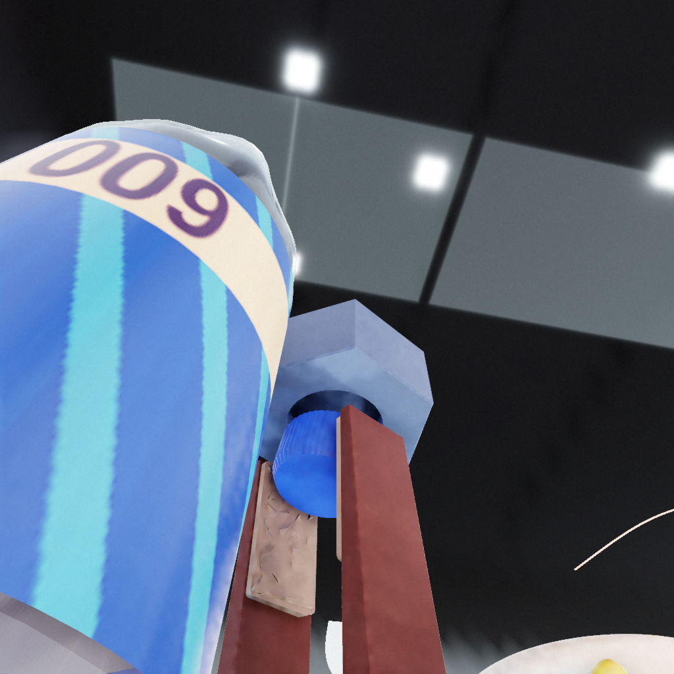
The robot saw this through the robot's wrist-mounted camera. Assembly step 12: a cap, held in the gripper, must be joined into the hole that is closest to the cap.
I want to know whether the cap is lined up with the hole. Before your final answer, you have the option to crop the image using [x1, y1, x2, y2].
[210, 350, 410, 550]
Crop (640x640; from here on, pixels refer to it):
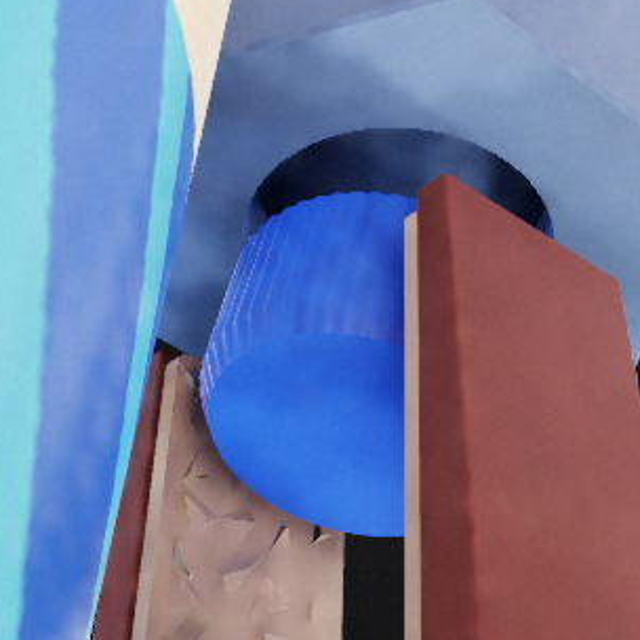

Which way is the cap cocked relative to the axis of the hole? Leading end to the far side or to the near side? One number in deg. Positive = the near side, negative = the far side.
0

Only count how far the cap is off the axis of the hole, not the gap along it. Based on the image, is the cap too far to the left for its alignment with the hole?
Yes

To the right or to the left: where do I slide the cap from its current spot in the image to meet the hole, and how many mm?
To the right, 1 mm

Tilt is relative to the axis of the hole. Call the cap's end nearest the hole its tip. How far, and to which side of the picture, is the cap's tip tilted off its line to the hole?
7° to the right

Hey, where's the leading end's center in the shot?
(385, 308)

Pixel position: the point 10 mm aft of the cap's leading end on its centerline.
(367, 387)

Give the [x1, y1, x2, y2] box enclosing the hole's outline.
[244, 127, 554, 352]

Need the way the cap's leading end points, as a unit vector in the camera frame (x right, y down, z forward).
[0.16, -0.55, 0.82]

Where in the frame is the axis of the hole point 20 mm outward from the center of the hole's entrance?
(389, 408)

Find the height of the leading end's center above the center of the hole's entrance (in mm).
5

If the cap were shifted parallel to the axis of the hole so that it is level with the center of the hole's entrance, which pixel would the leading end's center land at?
(388, 267)
